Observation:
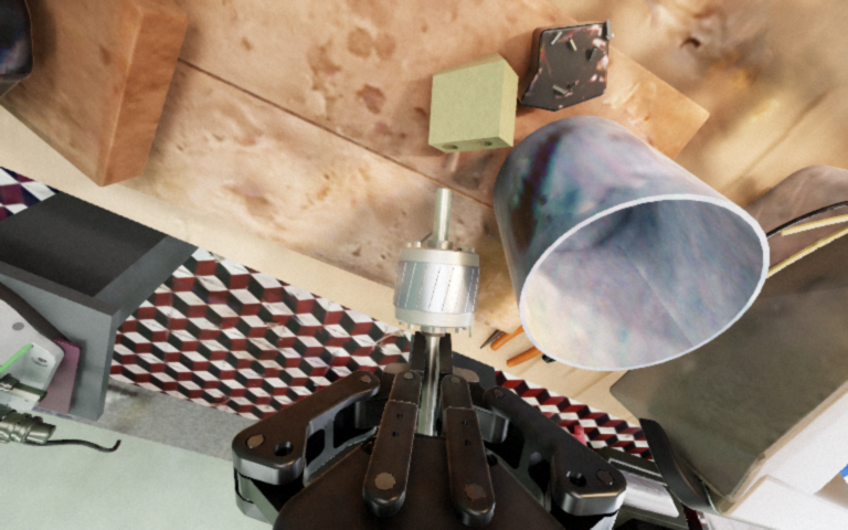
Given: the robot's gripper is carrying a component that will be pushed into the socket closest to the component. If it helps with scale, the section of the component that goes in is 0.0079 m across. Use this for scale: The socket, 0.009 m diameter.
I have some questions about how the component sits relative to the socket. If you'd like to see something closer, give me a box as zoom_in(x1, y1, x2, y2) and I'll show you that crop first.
zoom_in(380, 130, 520, 270)
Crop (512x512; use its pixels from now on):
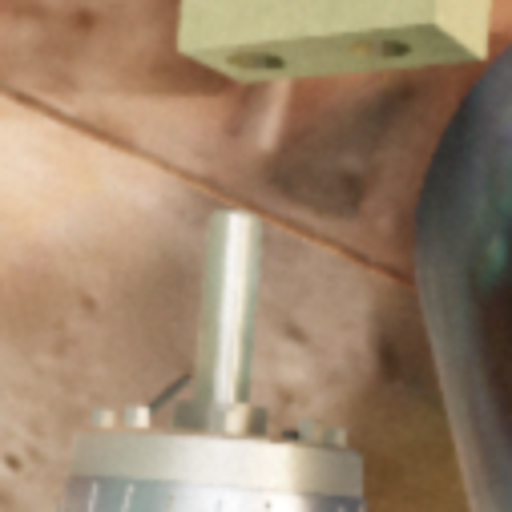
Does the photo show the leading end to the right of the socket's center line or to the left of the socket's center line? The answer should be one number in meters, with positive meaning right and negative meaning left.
-0.0015
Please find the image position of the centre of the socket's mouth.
(256, 61)
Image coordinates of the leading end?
(236, 215)
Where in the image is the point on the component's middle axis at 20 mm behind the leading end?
(225, 351)
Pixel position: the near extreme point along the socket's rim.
(257, 53)
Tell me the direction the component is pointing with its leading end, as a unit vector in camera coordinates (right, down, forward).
[0.08, -1.00, 0.01]
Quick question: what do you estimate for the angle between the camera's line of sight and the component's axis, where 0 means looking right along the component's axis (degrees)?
77.3
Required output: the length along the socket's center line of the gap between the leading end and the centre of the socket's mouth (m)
0.0226
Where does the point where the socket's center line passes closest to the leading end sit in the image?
(246, 217)
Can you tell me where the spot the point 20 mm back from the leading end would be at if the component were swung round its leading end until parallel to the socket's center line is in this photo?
(226, 351)
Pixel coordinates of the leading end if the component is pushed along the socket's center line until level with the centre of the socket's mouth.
(246, 58)
